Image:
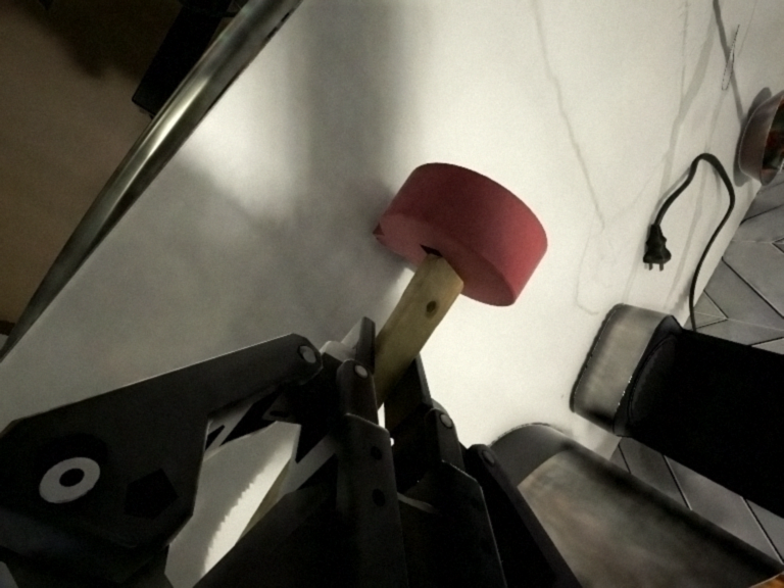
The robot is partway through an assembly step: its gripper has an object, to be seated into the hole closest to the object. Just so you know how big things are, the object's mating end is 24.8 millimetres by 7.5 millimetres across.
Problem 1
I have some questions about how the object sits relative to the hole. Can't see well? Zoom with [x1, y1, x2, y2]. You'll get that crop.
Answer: [390, 190, 580, 380]
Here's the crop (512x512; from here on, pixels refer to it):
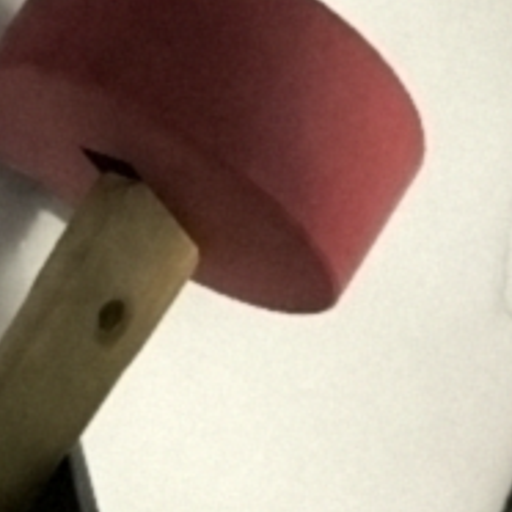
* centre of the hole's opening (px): [141, 201]
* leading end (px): [157, 210]
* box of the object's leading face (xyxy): [106, 166, 204, 251]
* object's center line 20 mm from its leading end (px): [93, 312]
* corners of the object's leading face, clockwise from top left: [106, 166], [140, 175], [204, 251], [171, 240]
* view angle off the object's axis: 73°
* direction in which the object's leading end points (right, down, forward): [0.54, -0.83, 0.11]

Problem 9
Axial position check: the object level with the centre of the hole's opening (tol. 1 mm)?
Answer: yes
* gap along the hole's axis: 0 mm
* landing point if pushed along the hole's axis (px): [158, 209]
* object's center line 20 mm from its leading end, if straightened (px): [91, 310]

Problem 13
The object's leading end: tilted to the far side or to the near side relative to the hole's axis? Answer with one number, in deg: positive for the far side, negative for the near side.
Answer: 1

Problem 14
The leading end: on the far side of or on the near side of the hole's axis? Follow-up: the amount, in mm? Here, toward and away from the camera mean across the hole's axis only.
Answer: 2 mm to the near side

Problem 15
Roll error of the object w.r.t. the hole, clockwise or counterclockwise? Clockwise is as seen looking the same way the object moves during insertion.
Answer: counterclockwise

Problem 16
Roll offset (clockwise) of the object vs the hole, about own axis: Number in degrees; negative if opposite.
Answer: -4
